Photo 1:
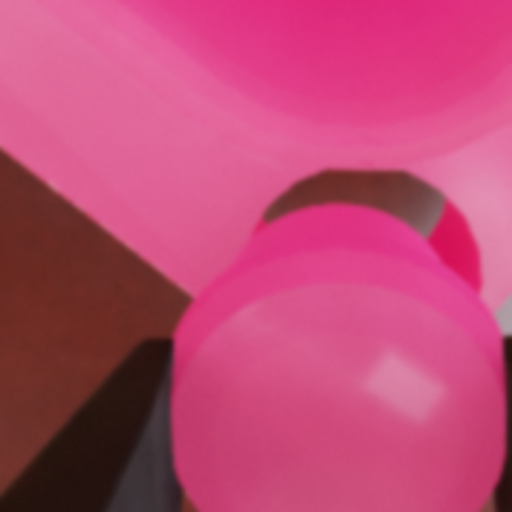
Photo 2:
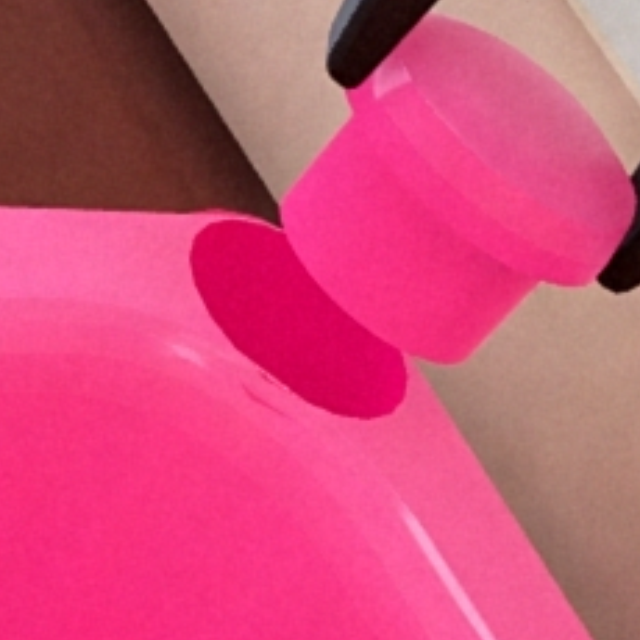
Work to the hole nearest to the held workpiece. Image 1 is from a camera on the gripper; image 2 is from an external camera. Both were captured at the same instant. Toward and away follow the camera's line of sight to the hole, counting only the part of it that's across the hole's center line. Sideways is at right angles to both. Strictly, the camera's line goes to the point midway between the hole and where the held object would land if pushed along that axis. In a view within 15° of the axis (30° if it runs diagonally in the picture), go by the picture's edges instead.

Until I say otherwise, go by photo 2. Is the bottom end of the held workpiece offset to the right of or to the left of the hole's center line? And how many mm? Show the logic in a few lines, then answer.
Leading end at (378, 274), hole at (298, 319)
Gap along the axis ≈ 8.7 mm
Pushed straight in, it lands at (322, 337)
Its miss has a component of 30.0 px to the right
Scale that way ≈ 11.02 px/mm
Offset = 30.0 / 11.02 = 2.7 mm
=> 2.7 mm right

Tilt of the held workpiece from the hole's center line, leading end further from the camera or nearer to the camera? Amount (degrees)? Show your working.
If it were straight, the held workpiece would be seen about 61° from end-on
It's seen about 67° from end-on
Its back end leans 67 - 61 = 6° further from the camera, so its leading end points nearer to the camera
=> 6° nearer

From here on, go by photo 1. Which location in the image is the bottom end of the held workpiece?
(337, 311)

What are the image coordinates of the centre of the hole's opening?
(362, 276)

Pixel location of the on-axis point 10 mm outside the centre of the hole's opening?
(367, 315)

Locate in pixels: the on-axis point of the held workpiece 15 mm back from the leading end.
(338, 400)

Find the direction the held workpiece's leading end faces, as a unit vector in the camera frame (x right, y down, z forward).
[0.01, -0.27, 0.96]

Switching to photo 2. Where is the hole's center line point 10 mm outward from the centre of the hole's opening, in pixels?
(361, 247)

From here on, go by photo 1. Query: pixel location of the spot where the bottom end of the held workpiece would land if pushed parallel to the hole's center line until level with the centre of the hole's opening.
(335, 276)
